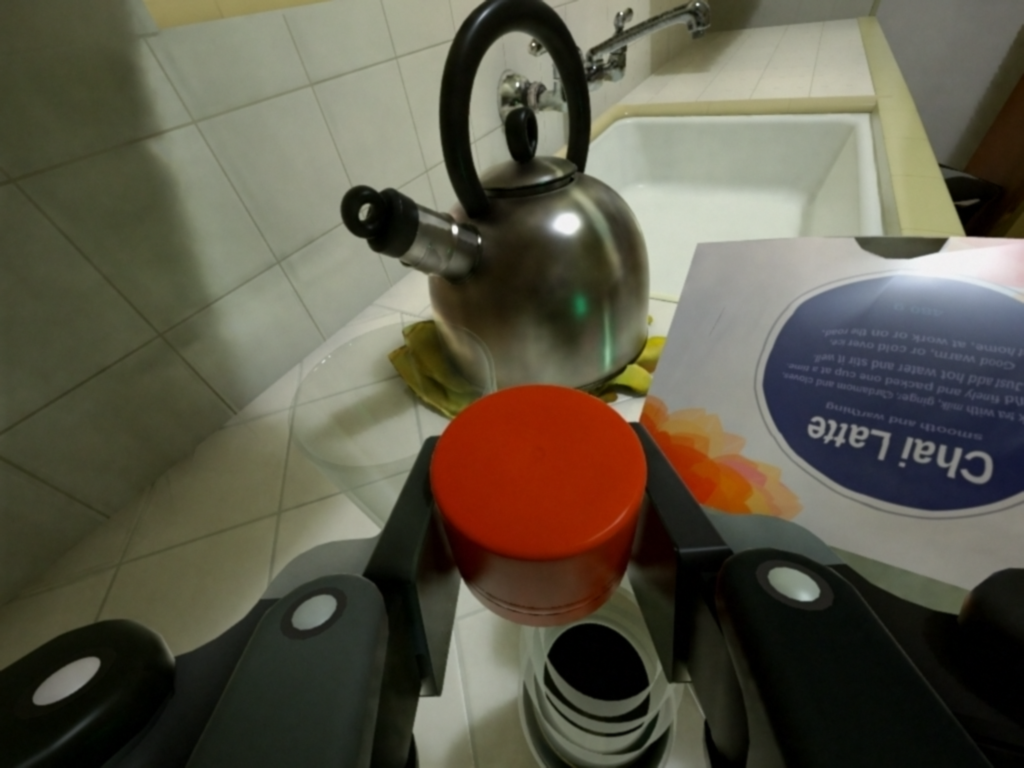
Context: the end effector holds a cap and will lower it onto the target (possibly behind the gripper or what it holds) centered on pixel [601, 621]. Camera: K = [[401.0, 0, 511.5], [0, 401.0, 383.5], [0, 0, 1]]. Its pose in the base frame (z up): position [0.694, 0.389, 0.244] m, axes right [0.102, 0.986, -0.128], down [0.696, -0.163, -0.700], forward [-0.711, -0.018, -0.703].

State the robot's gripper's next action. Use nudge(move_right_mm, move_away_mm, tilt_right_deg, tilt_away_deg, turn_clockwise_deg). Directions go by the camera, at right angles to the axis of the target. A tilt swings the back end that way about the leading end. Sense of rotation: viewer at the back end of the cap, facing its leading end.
nudge(9.4, -13.2, -3, -4, 0)
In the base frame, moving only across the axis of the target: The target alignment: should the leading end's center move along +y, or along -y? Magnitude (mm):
7.6 mm +y
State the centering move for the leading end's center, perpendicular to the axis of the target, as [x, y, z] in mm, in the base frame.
[14.3, 7.6, 0.0]
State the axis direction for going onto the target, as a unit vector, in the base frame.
[0.00, 0.00, -1.00]
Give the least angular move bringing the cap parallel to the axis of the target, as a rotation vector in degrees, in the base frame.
[3, 4, 0]
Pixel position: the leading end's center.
(540, 531)
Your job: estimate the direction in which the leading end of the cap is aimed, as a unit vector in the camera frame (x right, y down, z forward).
[0.08, 0.75, 0.66]
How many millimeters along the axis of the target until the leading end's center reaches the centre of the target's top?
Unclear from nearly end-on: about 0 to 11 mm. A side view would settle it.
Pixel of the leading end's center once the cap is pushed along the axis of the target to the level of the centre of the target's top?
(542, 544)
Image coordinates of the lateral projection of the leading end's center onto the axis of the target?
(602, 611)
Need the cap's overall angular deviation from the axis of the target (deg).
5
